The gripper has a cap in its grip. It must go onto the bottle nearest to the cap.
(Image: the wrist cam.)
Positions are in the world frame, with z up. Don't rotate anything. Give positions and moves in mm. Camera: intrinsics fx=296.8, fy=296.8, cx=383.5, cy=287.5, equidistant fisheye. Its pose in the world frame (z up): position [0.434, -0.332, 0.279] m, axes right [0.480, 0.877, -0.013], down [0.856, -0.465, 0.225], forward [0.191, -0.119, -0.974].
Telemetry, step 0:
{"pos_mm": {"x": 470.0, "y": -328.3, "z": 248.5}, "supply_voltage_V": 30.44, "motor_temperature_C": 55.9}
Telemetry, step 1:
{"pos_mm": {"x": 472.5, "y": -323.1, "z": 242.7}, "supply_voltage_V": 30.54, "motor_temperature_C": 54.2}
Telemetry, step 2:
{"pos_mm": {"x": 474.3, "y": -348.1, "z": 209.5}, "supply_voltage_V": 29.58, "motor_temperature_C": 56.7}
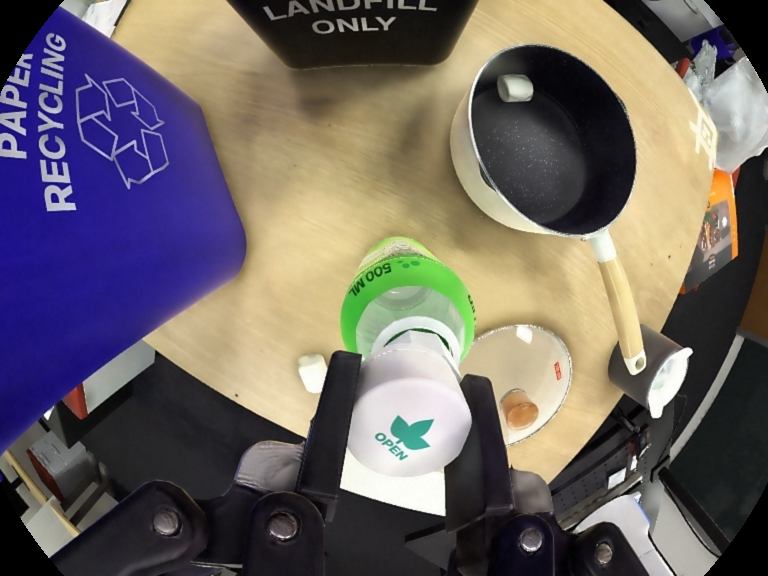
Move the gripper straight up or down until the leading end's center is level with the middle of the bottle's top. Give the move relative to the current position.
{"x": 0.0, "y": 0.0, "z": -2.9}
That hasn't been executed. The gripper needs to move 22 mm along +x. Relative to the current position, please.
{"x": 22.0, "y": 0.0, "z": 0.0}
